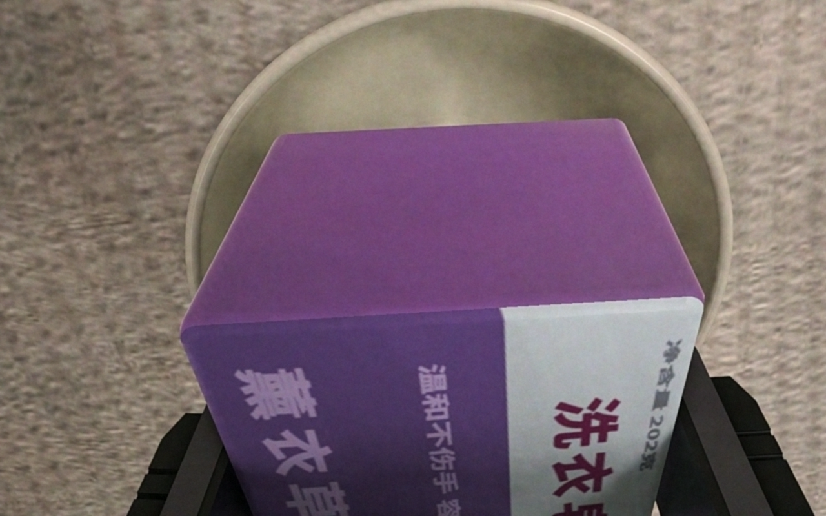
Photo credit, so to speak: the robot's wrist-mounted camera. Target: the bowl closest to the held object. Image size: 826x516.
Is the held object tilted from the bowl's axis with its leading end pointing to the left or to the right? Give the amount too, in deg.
0°
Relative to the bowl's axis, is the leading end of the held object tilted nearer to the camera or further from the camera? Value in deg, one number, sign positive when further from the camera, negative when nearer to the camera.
-12
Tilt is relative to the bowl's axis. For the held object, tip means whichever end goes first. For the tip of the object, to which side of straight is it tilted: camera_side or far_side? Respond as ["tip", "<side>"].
["tip", "camera_side"]
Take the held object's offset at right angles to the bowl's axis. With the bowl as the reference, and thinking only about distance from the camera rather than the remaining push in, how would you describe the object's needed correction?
Further from the camera
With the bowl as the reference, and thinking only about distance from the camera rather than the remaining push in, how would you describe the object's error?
Closer to the camera than the target
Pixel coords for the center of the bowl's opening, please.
(458, 281)
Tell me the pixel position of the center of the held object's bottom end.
(456, 280)
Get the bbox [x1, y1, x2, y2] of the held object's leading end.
[272, 99, 624, 409]
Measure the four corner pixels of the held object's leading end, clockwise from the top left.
(272, 132), (624, 99), (590, 387), (335, 409)
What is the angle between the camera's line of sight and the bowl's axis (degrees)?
28
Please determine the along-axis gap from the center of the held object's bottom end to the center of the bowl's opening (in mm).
14.6
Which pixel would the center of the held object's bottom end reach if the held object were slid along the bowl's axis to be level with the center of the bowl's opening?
(452, 249)
